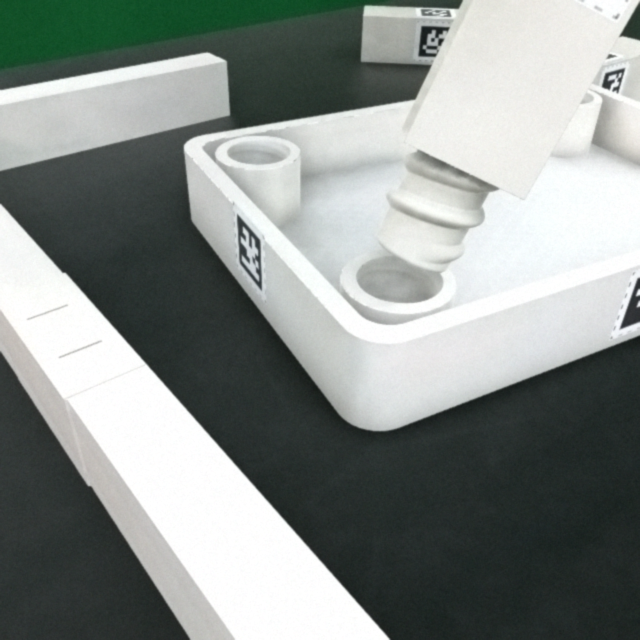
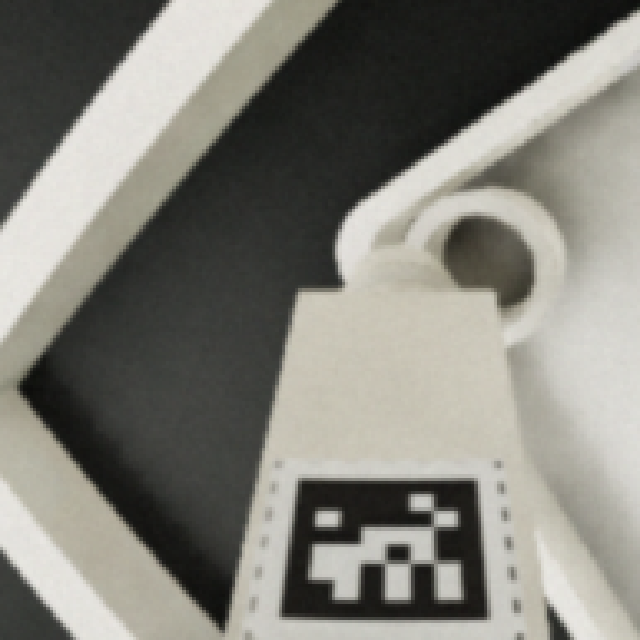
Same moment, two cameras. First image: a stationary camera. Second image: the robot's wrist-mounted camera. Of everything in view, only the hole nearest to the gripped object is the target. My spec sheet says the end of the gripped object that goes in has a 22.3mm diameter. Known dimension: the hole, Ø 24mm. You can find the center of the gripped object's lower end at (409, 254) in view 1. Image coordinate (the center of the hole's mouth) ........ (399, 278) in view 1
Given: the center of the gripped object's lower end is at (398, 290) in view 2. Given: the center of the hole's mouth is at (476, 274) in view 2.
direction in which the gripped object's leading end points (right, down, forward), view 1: [-0.41, 0.83, 0.38]
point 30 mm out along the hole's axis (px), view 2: (445, 297)
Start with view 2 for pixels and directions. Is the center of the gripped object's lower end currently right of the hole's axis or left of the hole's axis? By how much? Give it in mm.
left, 12.1 mm
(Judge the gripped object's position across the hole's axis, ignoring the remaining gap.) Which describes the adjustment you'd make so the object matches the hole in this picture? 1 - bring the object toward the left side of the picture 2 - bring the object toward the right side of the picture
2
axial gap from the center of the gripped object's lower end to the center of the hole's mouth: 15.2 mm
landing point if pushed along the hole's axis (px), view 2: (418, 279)
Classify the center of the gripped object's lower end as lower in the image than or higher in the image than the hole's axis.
lower
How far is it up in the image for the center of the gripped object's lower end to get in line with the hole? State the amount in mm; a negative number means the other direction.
1.5
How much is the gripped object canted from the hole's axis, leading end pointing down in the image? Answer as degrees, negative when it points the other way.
-21
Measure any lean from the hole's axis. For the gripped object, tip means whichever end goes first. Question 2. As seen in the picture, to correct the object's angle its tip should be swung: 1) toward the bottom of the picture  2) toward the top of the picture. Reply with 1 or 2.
1
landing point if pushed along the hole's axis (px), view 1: (404, 303)
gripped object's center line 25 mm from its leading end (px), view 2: (397, 367)
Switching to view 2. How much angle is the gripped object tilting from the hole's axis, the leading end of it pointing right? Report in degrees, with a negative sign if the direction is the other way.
-14
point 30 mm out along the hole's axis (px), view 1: (410, 180)
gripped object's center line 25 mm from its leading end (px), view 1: (456, 164)
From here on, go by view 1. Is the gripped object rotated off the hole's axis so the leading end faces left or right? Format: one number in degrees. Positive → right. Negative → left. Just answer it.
-21
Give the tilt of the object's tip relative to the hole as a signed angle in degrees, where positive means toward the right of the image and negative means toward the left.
-21°
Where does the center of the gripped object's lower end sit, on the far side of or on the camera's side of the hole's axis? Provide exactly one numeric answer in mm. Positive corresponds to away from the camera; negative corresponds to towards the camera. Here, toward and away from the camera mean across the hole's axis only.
-12.0
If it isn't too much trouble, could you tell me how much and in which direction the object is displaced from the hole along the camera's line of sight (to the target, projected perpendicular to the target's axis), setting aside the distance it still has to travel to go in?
12.0 mm toward the camera
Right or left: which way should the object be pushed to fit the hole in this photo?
It should be pushed to the left.
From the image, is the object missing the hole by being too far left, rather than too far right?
No
